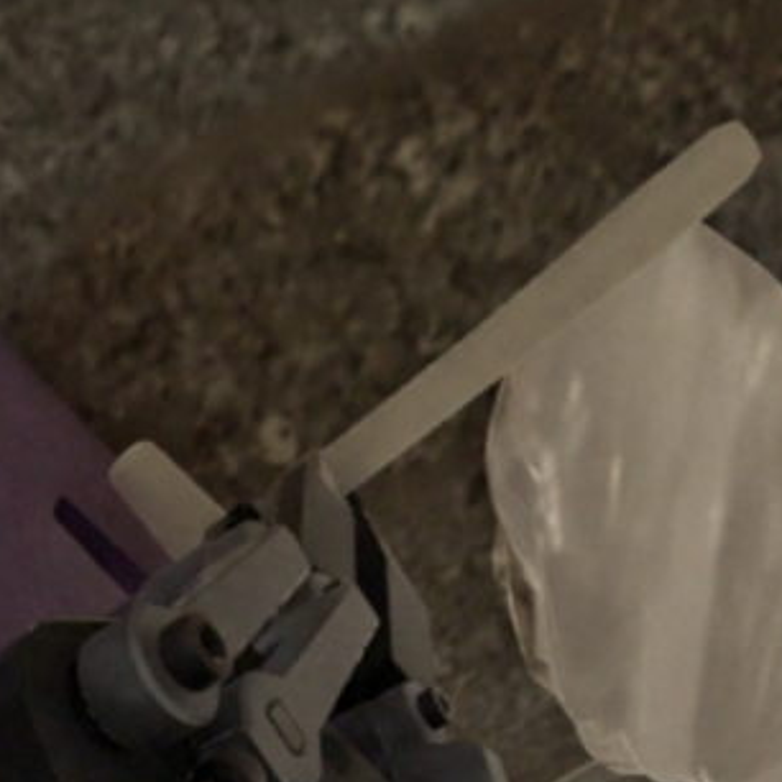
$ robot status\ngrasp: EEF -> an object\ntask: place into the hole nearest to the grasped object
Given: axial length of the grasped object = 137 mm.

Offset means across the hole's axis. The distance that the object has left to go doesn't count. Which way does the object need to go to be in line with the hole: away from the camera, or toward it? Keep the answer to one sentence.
It needs to go toward the camera.
